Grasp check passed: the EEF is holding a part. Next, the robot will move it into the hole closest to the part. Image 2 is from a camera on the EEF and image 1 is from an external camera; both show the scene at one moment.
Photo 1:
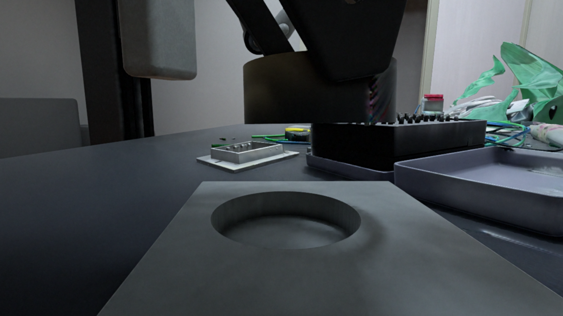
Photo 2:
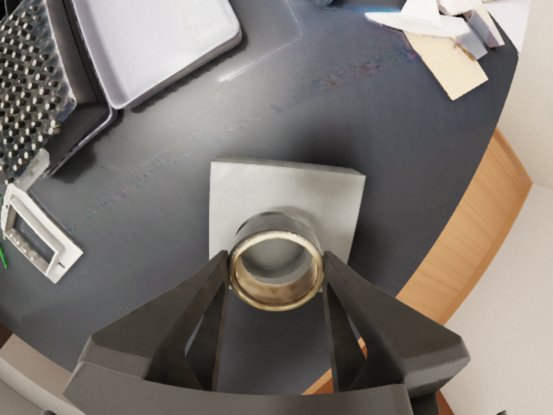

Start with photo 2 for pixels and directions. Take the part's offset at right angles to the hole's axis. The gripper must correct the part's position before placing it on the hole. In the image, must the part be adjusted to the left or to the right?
To the left
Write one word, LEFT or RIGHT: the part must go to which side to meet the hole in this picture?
LEFT
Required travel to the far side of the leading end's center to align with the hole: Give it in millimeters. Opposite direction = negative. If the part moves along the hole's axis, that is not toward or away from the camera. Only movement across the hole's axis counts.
10
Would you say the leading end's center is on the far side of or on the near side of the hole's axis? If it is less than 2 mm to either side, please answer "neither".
near side
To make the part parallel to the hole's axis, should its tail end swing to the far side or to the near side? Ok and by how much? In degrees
0°
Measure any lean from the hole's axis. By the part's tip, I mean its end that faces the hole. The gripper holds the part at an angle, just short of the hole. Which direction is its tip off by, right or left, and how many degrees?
Right, 5 degrees
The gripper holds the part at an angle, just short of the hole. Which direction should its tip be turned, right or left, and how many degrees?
Left, 5 degrees
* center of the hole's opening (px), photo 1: (285,213)
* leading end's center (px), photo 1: (318,123)
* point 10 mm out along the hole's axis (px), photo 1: (286,183)
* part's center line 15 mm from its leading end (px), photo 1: (318,73)
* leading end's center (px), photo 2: (276,256)
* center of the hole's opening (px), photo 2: (272,246)
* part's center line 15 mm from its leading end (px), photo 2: (276,272)
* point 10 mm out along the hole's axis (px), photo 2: (273,254)
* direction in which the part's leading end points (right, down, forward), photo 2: [0.00, -0.33, 0.94]
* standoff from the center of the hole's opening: 29 mm
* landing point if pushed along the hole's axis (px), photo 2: (272,232)
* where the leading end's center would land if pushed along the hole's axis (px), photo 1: (315,212)
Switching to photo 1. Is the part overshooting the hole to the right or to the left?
right
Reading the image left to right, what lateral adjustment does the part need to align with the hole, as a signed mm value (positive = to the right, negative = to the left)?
-9 mm
